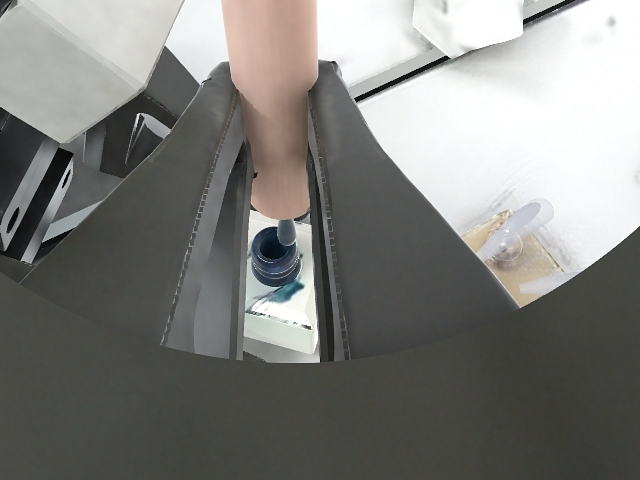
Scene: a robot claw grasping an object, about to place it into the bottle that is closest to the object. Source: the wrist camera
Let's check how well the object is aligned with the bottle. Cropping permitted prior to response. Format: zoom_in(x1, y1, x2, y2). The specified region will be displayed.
zoom_in(250, 180, 350, 280)
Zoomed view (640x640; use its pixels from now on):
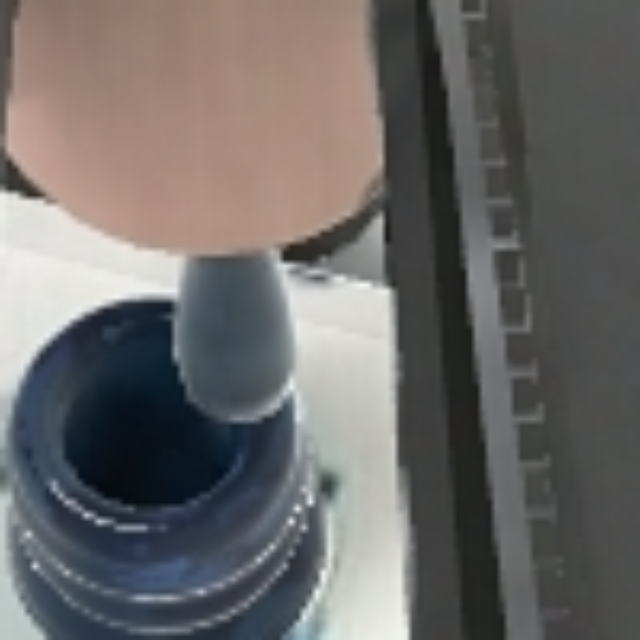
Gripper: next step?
Shift the object 4 mm left. Then guide it straight in.
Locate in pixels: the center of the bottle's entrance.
x=152, y=415
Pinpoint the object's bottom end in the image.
x=239, y=384
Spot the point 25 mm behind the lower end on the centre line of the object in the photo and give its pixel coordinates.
x=214, y=56
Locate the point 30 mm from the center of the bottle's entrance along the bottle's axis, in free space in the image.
x=105, y=48
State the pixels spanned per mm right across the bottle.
25.1
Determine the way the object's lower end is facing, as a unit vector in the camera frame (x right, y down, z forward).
[-0.01, 0.44, 0.90]
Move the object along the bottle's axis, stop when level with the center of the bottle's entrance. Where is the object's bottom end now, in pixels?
x=242, y=426
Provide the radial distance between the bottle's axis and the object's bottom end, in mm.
4 mm
